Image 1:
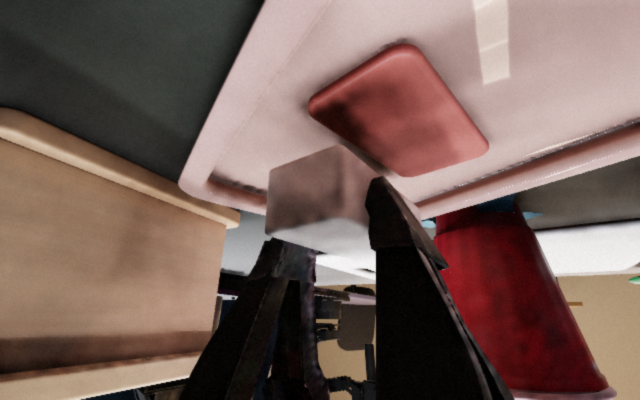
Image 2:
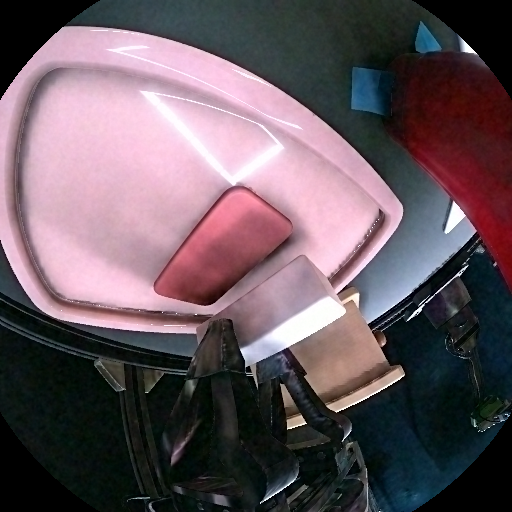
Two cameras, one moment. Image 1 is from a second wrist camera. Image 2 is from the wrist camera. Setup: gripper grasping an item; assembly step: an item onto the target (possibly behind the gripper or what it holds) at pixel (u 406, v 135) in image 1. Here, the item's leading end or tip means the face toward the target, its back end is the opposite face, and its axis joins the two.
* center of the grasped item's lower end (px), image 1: (355, 189)
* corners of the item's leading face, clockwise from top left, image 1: (268, 166), (340, 138), (419, 206), (363, 217)
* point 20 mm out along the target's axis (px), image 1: (411, 181)
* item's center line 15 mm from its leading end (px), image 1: (356, 223)
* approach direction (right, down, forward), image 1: [0.02, -0.93, 0.36]
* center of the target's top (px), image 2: (218, 263)
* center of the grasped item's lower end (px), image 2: (258, 302)
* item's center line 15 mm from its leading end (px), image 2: (267, 327)
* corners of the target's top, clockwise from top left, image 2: (237, 181), (299, 228), (210, 308), (149, 293)
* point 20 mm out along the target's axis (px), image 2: (227, 296)
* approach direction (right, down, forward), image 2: [-0.30, -0.71, 0.64]
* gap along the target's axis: 17.1 mm
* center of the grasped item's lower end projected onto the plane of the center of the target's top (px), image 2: (249, 277)
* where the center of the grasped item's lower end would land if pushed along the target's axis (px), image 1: (354, 153)
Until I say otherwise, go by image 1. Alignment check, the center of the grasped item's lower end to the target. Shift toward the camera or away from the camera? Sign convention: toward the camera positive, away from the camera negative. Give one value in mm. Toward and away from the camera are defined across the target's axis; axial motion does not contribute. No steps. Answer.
+10.5
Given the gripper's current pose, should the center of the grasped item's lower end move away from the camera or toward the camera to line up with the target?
toward
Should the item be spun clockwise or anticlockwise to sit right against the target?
anticlockwise
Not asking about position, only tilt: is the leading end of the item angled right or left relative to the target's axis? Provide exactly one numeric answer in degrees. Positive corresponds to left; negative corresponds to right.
+1.2
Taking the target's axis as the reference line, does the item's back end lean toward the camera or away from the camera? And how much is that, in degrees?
toward, 0.5°
